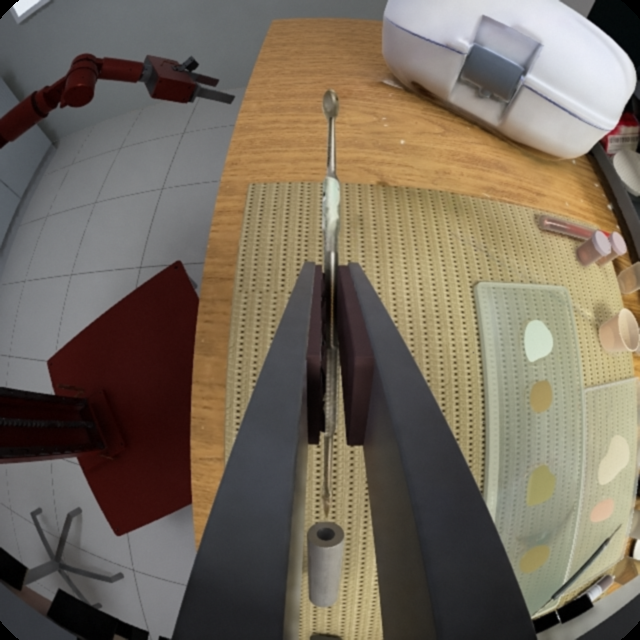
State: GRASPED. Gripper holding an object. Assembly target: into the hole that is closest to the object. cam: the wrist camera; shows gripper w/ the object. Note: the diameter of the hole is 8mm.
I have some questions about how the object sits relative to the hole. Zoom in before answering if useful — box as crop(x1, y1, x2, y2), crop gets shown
crop(240, 430, 410, 600)
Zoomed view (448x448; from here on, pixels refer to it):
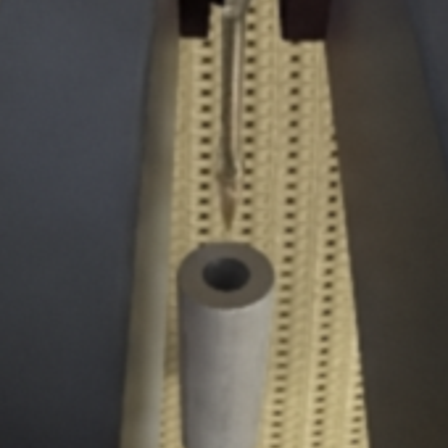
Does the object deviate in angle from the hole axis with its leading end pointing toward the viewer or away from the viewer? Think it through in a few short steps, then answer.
Leading end at [228, 230]
30 mm back along its center line: [232, 52]
If it were straight, that would be at [233, 71]
The difference has a component of 21.2 px away from the viewer
At about 4.34 px/mm, that's 21.2 / 4.34 = 4.9 mm
Its tail end leans asin(4.9 / 30) = 9° that way, so its leading end points toward the viewer
Answer: toward
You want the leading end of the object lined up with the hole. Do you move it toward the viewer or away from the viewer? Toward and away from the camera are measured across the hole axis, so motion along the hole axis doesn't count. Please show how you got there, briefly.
Leading end at [228, 230], hole at [226, 274]
Gap along the axis ≈ 20.3 mm
Pushed straight in, it lands at [225, 310]
Its miss has a component of 36.2 px toward the viewer
Scale that way ≈ 4.42 px/mm
Offset = 36.2 / 4.42 = 8.2 mm
Answer: away
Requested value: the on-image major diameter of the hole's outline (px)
48
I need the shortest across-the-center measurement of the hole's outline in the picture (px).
34
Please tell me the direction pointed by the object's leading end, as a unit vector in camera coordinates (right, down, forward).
[-0.01, 1.00, 0.01]
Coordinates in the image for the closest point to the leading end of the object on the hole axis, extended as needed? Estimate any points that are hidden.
[229, 193]
